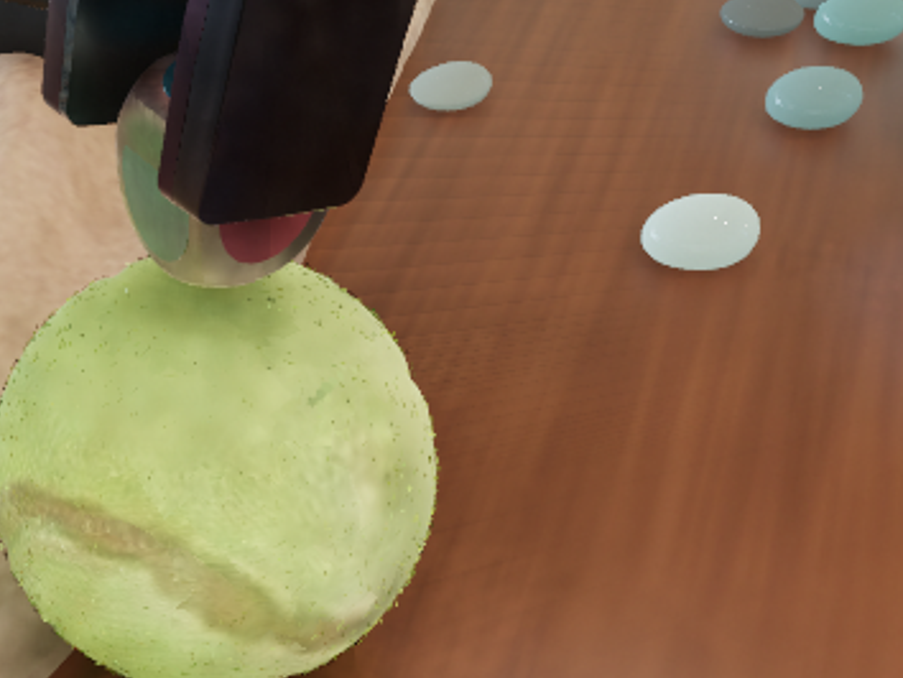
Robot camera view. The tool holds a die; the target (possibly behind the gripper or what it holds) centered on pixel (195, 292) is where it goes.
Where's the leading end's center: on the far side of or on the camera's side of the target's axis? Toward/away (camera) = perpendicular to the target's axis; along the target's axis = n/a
far side
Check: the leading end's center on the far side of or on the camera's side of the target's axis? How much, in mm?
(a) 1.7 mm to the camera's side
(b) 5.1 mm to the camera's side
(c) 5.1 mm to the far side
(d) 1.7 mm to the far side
d
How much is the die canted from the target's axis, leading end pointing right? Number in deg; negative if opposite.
+1
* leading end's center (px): (220, 240)
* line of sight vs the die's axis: 57°
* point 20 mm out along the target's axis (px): (189, 138)
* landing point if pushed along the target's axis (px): (221, 282)
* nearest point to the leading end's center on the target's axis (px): (193, 250)
